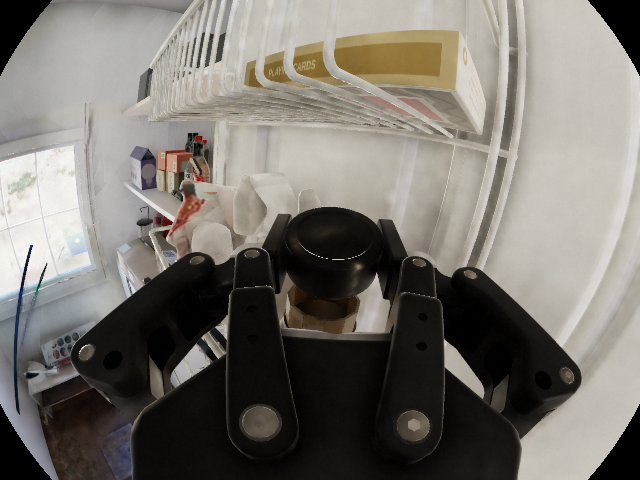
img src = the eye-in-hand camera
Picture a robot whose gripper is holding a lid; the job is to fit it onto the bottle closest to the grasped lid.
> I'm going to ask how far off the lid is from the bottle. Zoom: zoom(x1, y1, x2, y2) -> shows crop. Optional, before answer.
zoom(280, 190, 440, 350)
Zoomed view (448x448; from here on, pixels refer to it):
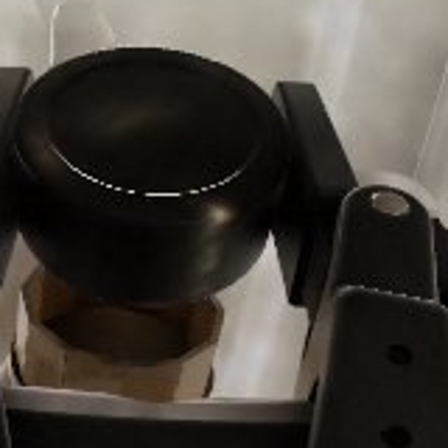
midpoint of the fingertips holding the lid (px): [154, 119]
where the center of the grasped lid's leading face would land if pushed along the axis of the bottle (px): [126, 300]
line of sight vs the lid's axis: 46 deg
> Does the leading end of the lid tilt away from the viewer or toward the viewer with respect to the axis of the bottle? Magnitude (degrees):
away, 17 deg
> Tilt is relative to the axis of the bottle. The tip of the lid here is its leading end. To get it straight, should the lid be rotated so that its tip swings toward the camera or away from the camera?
Toward the camera
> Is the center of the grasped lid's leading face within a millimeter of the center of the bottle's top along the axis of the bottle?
no
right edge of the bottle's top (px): [225, 317]
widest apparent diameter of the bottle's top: 205 px
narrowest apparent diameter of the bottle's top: 118 px
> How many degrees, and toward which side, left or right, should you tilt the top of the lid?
3 degrees, right
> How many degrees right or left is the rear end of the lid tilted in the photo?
3° left.
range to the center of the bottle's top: 13.0 cm
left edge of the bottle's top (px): [22, 281]
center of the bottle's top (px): [124, 300]
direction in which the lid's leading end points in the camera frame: [-0.03, 0.77, 0.63]
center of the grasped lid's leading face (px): [144, 204]
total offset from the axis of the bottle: 0.5 mm
